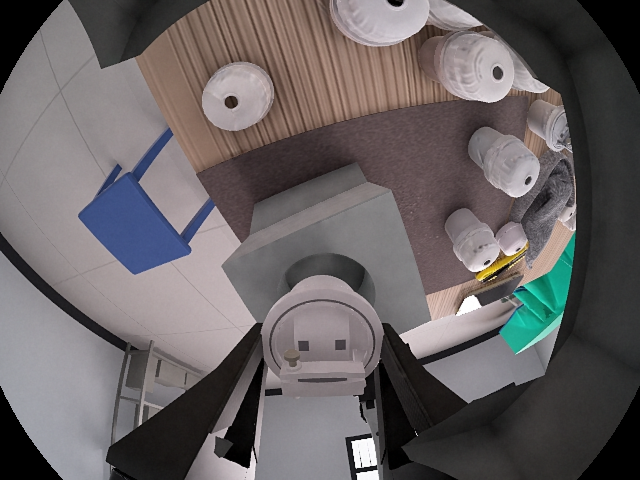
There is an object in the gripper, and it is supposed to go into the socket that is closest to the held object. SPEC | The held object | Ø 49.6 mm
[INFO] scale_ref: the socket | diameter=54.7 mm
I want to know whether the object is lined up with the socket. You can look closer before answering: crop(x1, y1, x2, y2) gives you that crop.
crop(170, 210, 420, 460)
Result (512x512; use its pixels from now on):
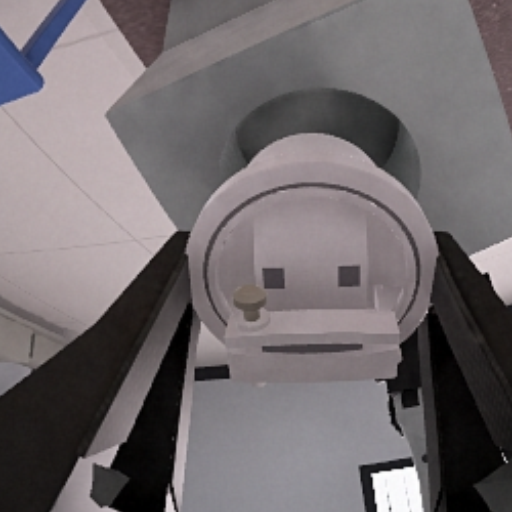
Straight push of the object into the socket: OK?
No. Swing the object's tail end 10° farther from the camera, pivoting on its leading end. Shift the object 2 mm right and 3 mm closer to the camera. Then slide it straight in.
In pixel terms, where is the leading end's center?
[311, 204]
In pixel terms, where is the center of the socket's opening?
[320, 183]
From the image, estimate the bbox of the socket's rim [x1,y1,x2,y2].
[218, 88, 421, 261]
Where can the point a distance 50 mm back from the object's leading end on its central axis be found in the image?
[312, 318]
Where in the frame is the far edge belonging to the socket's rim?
[322, 261]
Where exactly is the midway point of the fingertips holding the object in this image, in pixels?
[311, 250]
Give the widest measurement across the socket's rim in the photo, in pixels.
203 px
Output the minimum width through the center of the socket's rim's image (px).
173 px
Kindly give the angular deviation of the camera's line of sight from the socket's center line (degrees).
31°
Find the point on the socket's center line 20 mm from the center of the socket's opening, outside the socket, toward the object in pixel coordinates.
[322, 227]
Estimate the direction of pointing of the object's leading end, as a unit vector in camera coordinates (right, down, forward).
[0.01, -0.12, 0.99]
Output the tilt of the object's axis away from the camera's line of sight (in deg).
24°
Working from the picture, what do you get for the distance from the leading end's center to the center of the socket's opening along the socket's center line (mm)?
5 mm
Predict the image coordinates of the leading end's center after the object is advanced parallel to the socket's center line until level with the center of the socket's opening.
[311, 194]
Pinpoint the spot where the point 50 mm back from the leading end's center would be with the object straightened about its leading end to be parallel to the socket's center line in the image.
[314, 352]
